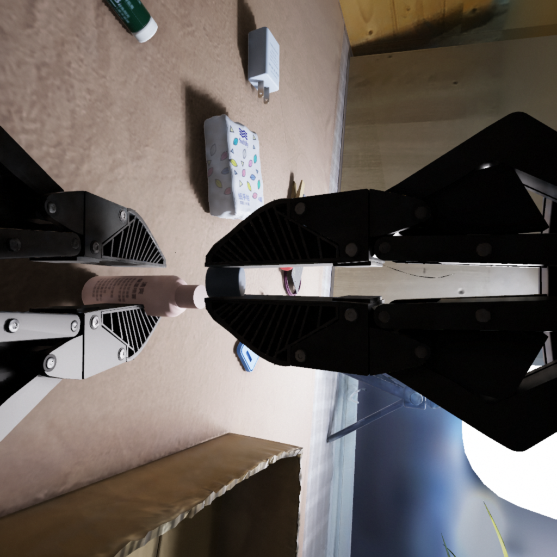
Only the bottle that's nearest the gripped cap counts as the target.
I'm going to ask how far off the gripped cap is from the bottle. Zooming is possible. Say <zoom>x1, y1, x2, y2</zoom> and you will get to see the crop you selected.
<zoom>170, 230, 270, 330</zoom>
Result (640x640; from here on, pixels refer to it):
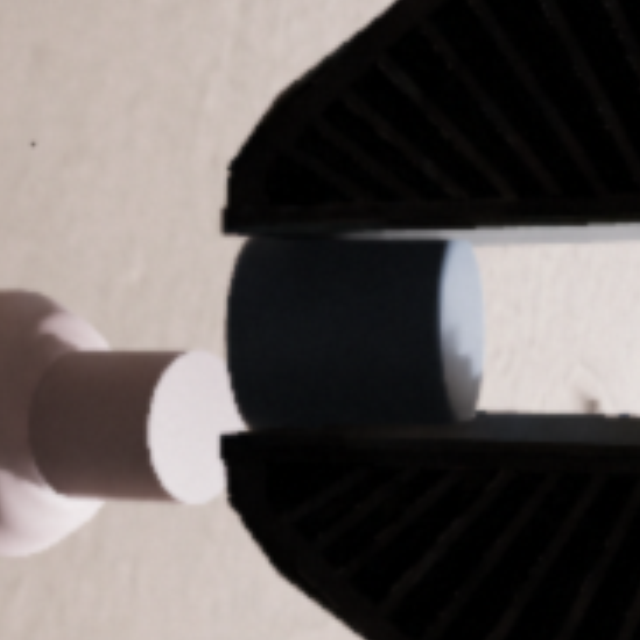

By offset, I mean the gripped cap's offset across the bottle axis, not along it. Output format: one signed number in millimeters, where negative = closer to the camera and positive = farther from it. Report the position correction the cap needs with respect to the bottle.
5
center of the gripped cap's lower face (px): (256, 333)
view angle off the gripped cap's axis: 71°
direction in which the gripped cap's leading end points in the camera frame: [-0.99, 0.01, 0.13]
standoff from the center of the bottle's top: 8 mm

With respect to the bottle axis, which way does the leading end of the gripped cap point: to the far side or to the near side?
near side

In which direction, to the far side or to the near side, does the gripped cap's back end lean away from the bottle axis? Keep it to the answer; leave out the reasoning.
far side
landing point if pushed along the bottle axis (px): (161, 333)
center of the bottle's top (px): (198, 427)
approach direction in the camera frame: [-0.91, 0.00, 0.42]
